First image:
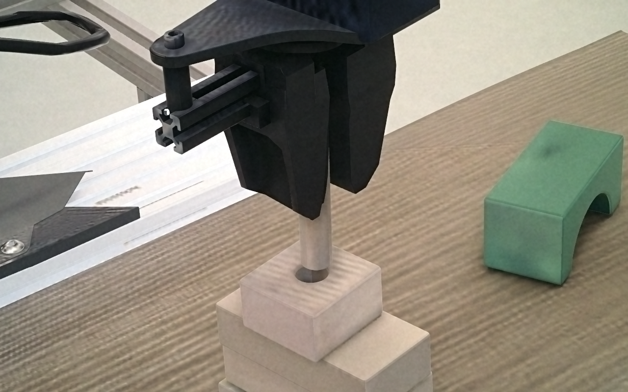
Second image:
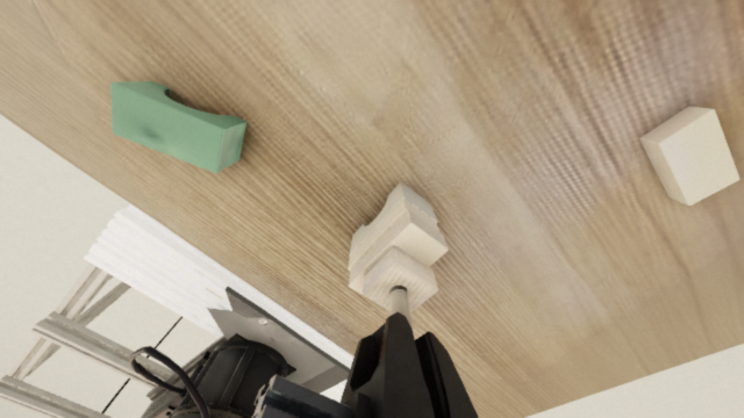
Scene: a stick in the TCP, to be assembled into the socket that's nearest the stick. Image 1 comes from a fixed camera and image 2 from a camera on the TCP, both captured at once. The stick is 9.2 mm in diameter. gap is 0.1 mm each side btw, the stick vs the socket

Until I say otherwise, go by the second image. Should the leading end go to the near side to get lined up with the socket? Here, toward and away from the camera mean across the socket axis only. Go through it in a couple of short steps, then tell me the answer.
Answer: The second image: leading end at [398, 295], socket at [398, 292]
The first image: leading end at [316, 261], socket at [311, 272]
Let g be the gap along the axis, d the offset away from the second image's camera, and s the offset to the right in the second image
s ≈ -0.1 mm
In the second image it looks 1.4 mm out along the axis: 0.71 g + 0.7 d = 1.4
In the first image it looks 1.6 mm across the axis (right is positive): -1.0 d - 0.01 s = 1.6
Solving: g = 3.5 mm, d = -1.6 mm
Final answer: no
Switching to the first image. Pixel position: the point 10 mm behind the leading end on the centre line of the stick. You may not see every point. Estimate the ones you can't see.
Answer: [315, 232]
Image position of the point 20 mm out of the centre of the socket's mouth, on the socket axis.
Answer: [308, 213]
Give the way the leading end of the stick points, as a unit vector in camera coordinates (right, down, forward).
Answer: [0.03, 0.83, 0.55]
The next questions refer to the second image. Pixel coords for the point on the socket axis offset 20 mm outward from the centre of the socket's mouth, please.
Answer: [401, 324]
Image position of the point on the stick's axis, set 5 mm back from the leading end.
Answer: [399, 302]
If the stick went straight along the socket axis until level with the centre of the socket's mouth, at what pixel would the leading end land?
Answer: [398, 290]
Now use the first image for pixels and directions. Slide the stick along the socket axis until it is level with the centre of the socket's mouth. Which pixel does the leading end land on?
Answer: [317, 271]
